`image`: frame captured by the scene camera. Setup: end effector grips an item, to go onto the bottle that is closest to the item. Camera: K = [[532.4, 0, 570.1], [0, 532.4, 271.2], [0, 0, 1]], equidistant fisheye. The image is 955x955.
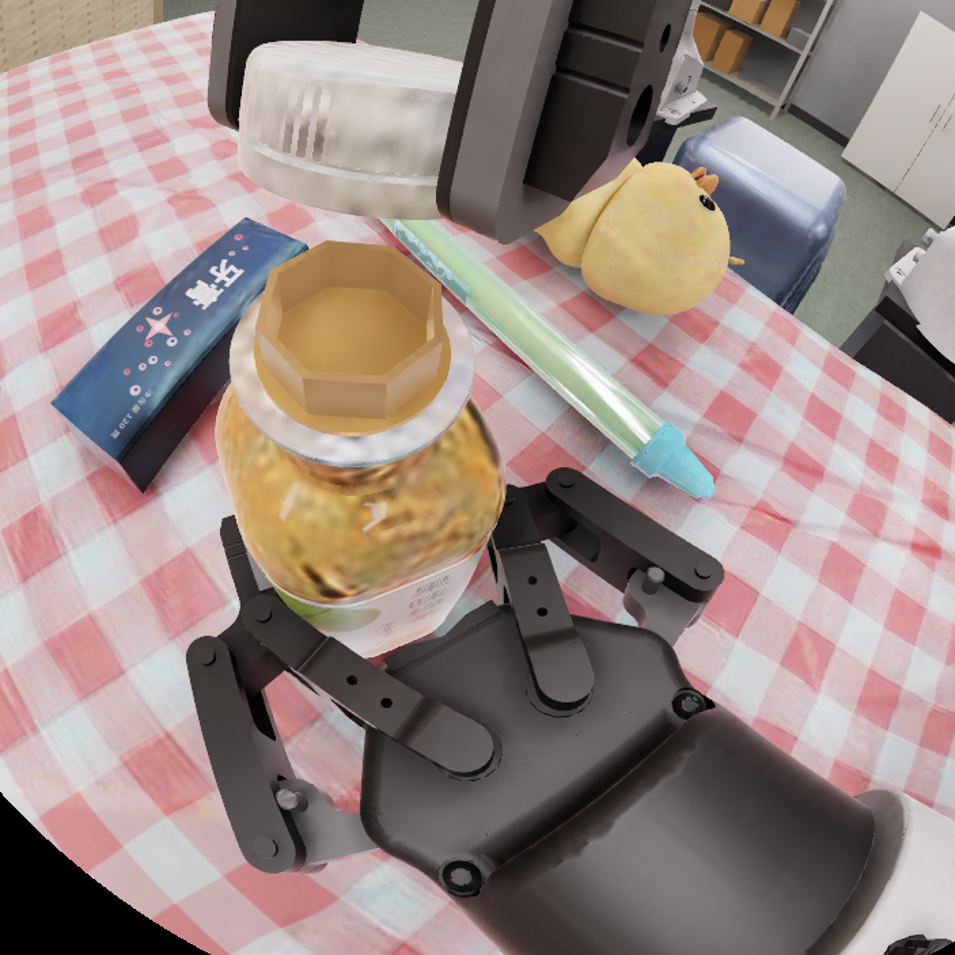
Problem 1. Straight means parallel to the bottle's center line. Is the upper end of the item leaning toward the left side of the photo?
No

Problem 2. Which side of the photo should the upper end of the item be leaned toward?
The left.

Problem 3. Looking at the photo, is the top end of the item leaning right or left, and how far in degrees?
Right, 3°

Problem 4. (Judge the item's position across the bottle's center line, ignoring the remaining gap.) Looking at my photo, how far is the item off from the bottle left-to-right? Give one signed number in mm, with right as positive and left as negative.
+2.4 mm

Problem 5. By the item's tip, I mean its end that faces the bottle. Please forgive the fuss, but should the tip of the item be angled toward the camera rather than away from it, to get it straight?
No

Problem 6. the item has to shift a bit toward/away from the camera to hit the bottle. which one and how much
toward, 2.6 mm

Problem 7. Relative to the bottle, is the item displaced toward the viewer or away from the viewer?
Away from the viewer
